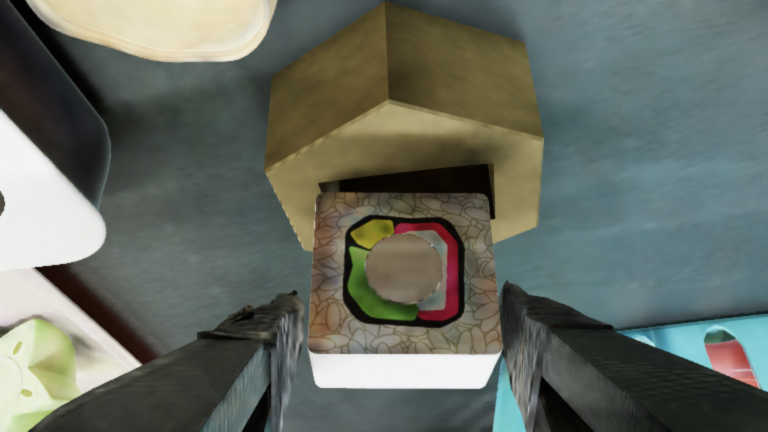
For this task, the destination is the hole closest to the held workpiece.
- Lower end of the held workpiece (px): (400, 217)
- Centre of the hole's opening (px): (410, 201)
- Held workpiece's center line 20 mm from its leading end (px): (401, 298)
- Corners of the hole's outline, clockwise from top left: (317, 181), (493, 161), (495, 220), (339, 236)
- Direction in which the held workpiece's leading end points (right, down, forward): [0.00, -0.86, 0.52]
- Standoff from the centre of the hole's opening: 4.3 mm
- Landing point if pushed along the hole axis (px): (399, 202)
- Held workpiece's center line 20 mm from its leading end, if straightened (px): (404, 296)

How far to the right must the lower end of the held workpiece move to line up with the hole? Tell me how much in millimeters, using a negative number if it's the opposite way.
2.5

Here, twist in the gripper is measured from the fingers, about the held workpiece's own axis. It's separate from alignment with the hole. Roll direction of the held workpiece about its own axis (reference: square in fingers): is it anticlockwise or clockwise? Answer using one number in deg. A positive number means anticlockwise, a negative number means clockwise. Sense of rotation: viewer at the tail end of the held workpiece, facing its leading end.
1.0

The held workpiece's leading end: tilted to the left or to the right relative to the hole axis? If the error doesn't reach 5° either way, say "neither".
neither

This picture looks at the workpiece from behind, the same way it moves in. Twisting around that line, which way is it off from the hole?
Clockwise.

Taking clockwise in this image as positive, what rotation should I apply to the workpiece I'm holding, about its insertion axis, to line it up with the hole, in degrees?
-9.7°

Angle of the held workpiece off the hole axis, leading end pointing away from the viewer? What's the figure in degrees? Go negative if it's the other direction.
-1.8

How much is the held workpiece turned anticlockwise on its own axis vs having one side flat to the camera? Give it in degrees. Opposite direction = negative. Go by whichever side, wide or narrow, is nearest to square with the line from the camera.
-2.7
